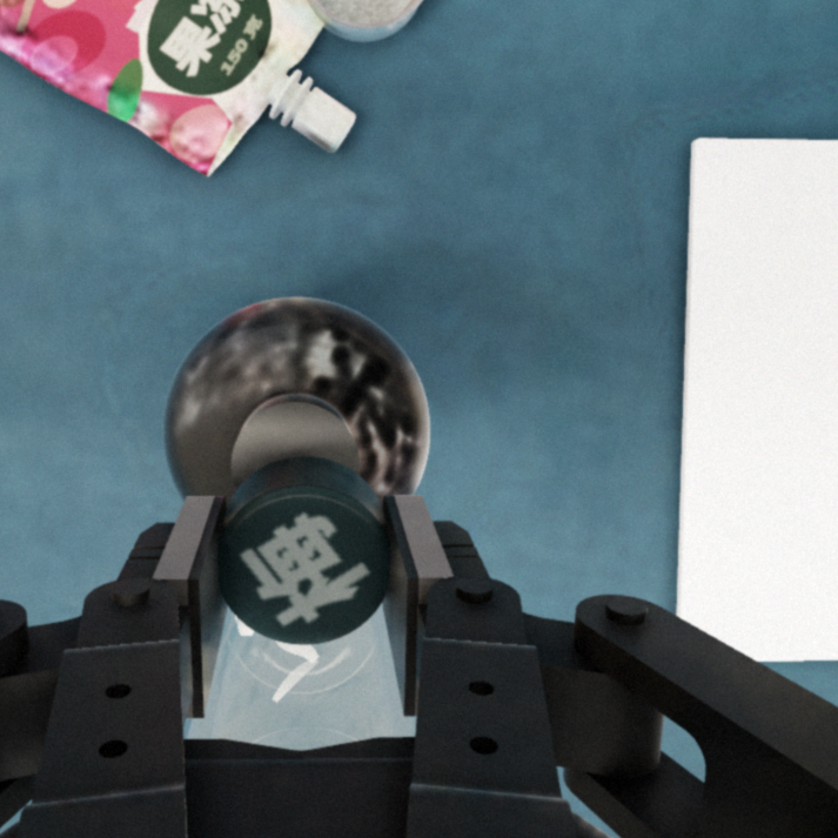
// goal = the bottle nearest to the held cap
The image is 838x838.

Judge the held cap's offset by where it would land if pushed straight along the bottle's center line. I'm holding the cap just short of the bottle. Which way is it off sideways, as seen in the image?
Right.

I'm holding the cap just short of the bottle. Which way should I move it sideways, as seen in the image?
Left.

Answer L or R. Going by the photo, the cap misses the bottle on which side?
R

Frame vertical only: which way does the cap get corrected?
Toward the top

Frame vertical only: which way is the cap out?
Toward the bottom

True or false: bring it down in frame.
False

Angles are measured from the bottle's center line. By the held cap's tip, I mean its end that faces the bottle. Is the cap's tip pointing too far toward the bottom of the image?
No
